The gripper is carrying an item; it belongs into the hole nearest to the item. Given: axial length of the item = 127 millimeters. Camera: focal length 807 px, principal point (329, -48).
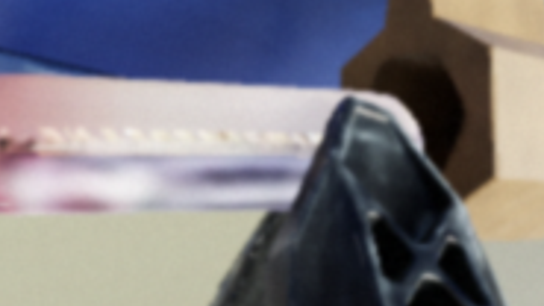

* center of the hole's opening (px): (409, 117)
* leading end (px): (399, 150)
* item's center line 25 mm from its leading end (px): (261, 147)
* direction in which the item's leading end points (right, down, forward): [0.82, 0.15, 0.56]
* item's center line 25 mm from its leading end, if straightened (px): (276, 139)
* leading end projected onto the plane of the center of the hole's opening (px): (406, 151)
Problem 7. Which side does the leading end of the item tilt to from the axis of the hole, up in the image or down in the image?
up
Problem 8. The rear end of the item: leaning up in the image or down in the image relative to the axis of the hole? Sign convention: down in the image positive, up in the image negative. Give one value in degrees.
3
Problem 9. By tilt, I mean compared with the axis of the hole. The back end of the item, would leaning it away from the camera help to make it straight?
No
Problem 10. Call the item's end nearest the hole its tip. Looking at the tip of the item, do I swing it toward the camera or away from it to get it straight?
Away
